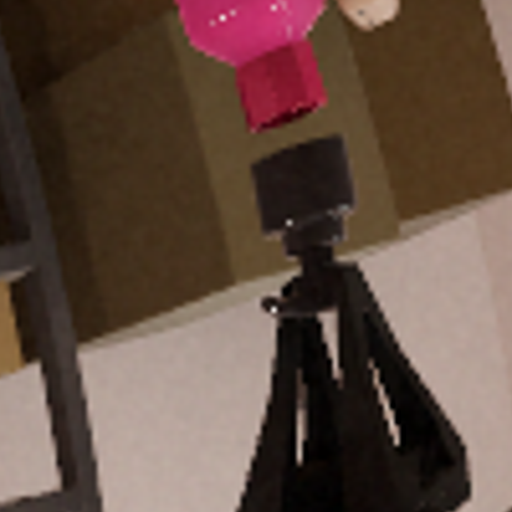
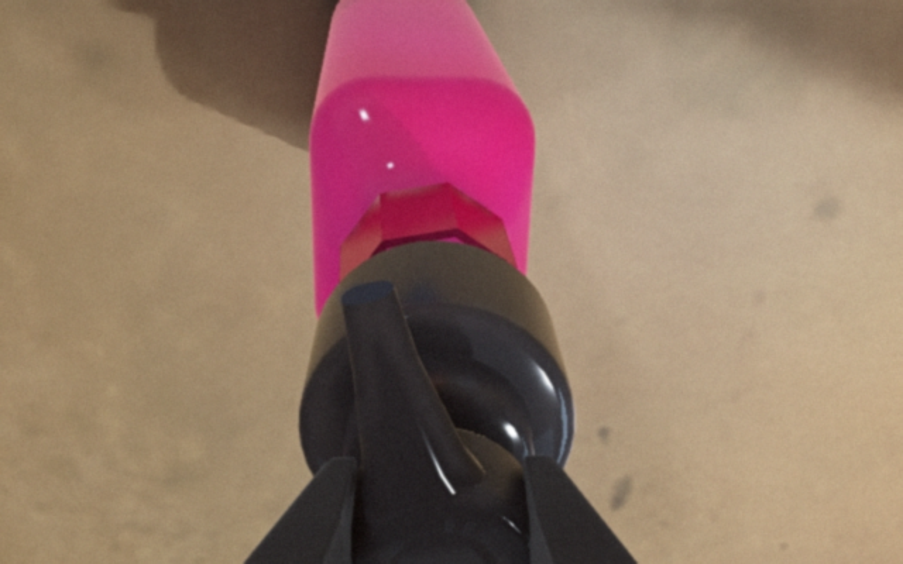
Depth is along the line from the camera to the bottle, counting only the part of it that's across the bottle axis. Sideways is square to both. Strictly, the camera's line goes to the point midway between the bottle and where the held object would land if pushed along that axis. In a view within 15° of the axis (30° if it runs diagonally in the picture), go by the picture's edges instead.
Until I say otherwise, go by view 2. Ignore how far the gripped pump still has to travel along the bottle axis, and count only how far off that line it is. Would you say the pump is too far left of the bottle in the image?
Yes
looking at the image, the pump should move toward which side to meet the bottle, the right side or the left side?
the right side
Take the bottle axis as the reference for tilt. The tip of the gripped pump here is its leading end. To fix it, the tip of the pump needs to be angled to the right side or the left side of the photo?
It needs to be angled to the left side.
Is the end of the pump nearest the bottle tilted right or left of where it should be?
right
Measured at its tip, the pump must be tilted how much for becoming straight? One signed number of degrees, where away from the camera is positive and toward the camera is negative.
-3.1°
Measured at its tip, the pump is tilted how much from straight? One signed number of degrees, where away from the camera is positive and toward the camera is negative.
+3.1°
